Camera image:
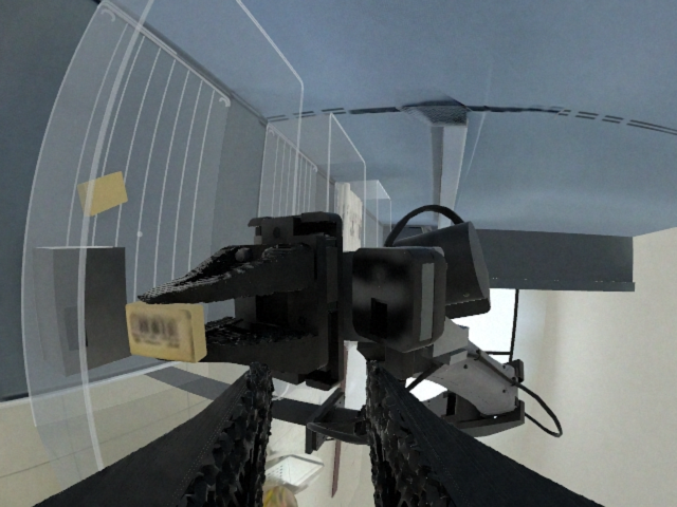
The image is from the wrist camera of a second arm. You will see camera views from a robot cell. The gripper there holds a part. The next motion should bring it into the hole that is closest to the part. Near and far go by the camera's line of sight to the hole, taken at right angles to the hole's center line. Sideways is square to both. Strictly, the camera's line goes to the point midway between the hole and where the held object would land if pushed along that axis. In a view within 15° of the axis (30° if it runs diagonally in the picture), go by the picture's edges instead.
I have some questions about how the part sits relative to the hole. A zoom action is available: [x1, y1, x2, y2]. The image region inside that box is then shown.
[0, 190, 230, 420]
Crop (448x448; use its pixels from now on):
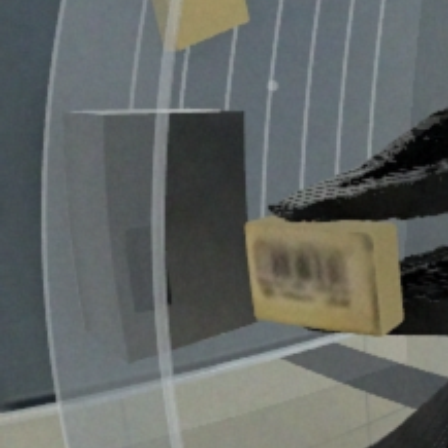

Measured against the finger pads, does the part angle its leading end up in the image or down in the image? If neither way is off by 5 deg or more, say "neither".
neither

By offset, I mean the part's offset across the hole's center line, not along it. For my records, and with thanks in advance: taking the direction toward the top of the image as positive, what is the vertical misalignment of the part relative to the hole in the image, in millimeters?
+10.6 mm

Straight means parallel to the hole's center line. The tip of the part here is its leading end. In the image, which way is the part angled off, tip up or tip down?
Tip down

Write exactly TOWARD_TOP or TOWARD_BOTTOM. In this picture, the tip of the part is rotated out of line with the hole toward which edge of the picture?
TOWARD_BOTTOM

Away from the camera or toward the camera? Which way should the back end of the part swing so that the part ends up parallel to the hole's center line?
toward

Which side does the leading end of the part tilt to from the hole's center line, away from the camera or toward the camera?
toward
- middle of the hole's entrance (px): (148, 268)
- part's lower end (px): (262, 266)
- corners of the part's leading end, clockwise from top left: (242, 222), (272, 214), (281, 306), (253, 320)
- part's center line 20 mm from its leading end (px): (338, 275)
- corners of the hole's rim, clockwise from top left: (124, 230), (163, 223), (172, 304), (135, 314)
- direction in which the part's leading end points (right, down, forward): [-1.00, 0.00, 0.04]
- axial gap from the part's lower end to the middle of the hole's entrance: 52.9 mm
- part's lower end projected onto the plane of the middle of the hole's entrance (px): (154, 229)
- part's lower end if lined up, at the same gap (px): (255, 315)
